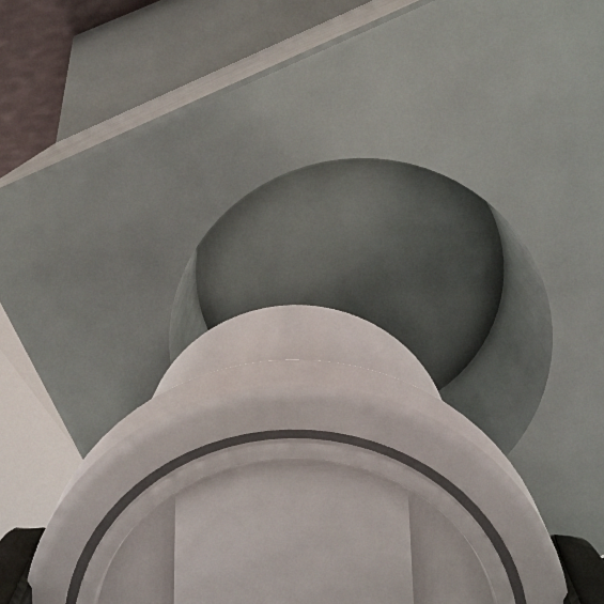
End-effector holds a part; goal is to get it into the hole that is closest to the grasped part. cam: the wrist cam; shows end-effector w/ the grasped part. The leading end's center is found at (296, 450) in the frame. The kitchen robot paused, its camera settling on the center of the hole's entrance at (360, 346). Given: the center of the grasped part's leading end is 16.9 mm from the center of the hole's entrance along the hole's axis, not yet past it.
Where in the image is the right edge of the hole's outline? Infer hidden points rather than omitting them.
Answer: (552, 335)

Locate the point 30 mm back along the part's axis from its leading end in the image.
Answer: (295, 590)

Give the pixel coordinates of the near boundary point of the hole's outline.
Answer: (350, 158)

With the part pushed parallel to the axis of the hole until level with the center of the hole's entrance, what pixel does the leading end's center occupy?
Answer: (297, 396)

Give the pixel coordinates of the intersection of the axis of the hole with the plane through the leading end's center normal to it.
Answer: (367, 394)

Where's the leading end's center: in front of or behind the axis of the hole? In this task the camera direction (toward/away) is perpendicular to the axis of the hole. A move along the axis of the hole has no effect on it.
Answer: behind

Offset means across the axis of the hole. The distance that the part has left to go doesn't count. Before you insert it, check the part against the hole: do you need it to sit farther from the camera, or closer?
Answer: Closer

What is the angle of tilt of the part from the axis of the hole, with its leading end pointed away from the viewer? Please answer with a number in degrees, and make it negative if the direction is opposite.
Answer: 0
